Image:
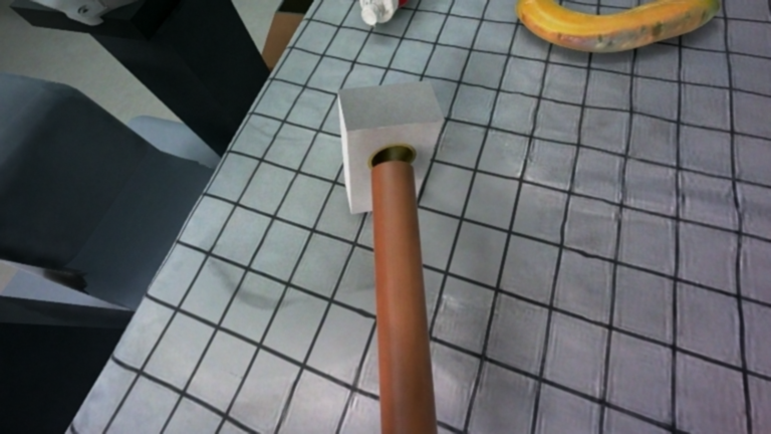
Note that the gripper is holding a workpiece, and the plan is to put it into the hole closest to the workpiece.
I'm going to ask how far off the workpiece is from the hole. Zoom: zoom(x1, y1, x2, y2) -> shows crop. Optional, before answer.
zoom(300, 130, 510, 340)
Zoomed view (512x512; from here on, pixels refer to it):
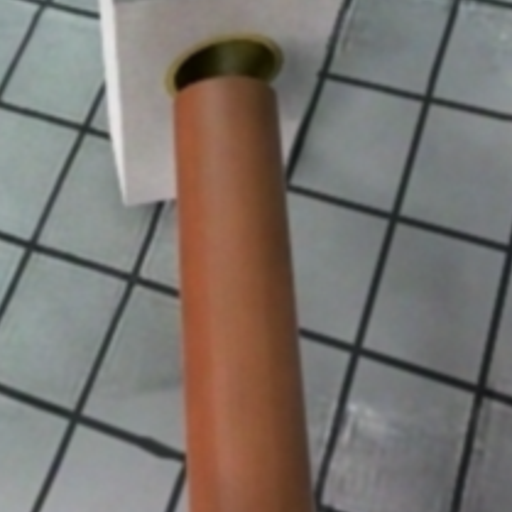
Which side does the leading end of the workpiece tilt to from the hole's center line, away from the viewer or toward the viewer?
Toward
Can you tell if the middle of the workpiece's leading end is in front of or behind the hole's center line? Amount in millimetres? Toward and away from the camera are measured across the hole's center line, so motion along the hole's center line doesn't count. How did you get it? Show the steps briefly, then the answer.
Leading end at (224, 99), hole at (224, 72)
Gap along the axis ≈ 9.3 mm
Pushed straight in, it lands at (216, 68)
Its miss has a component of 6.7 px toward the viewer
Scale that way ≈ 2.23 px/mm
Offset = 6.7 / 2.23 = 3.0 mm
Answer: 3.0 mm in front
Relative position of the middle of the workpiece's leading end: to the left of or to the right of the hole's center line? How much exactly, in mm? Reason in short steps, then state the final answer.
Leading end at (224, 99), hole at (224, 72)
Gap along the axis ≈ 9.3 mm
Pushed straight in, it lands at (216, 68)
Its miss has a component of 6.7 px to the left
Scale that way ≈ 3.96 px/mm
Offset = 6.7 / 3.96 = 1.7 mm
Answer: 1.7 mm left
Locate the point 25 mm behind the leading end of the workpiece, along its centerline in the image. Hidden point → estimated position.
(231, 194)
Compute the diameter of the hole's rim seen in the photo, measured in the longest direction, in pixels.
104
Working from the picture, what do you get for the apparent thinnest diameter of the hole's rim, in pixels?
58
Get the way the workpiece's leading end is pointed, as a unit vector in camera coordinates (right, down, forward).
[-0.05, -0.95, 0.32]
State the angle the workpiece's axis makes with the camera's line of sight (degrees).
63
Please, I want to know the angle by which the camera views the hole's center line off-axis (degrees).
56
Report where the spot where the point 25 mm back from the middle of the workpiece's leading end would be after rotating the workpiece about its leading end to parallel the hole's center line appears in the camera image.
(249, 188)
